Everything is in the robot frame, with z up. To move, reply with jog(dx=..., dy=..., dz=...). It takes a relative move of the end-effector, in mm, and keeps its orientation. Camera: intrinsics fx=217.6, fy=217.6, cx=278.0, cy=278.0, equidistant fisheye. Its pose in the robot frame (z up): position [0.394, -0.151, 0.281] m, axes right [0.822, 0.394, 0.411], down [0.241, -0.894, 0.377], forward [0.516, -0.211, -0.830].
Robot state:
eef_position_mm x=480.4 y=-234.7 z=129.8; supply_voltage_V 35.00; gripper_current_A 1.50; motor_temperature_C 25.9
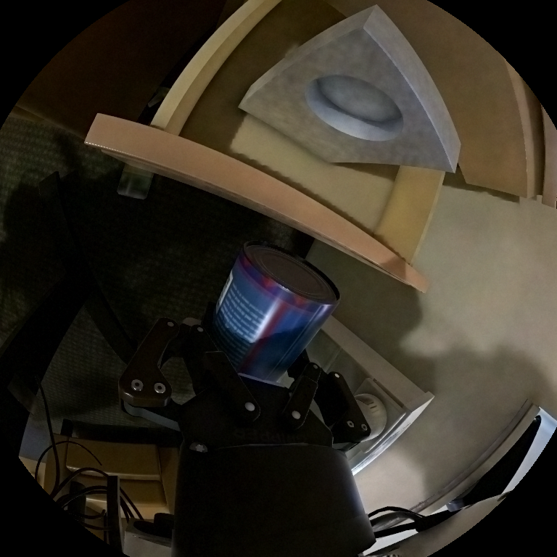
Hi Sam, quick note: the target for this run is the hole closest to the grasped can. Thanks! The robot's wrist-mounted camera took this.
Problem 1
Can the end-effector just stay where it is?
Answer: jog(dx=0.0, dy=0.0, dz=0.0)
